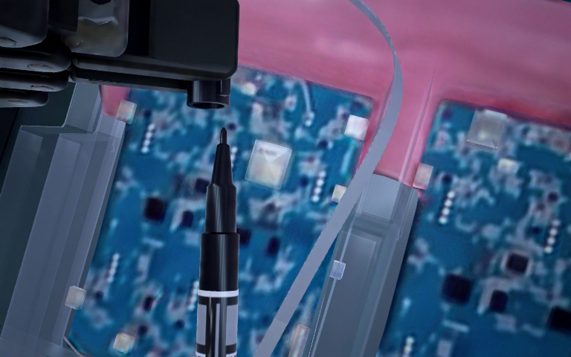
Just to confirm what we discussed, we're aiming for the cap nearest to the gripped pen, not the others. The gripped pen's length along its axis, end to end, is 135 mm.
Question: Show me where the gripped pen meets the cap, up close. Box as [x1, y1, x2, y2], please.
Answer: [160, 80, 350, 270]
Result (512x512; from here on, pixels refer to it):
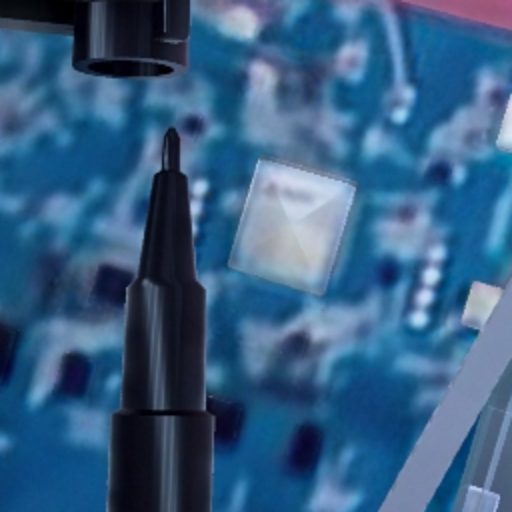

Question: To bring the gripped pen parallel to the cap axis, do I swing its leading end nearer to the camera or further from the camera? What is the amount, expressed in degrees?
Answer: 0°

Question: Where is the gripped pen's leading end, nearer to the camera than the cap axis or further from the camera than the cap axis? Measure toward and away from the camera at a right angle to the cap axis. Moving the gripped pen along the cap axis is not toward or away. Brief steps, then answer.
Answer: Leading end at (172, 127), cap at (130, 67)
Gap along the axis ≈ 5.9 mm
Pushed straight in, it lands at (174, 65)
Its miss has a component of 4.9 px nearer to the camera
Scale that way ≈ 2.07 px/mm
Offset = 4.9 / 2.07 = 2.4 mm
Final answer: Nearer

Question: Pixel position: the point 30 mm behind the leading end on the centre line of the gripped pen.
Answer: (160, 453)

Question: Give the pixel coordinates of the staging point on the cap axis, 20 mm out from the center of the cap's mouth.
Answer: (121, 279)

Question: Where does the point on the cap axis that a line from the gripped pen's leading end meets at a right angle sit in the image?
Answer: (127, 129)

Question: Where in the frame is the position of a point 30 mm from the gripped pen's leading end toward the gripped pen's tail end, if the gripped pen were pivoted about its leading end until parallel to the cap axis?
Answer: (158, 453)
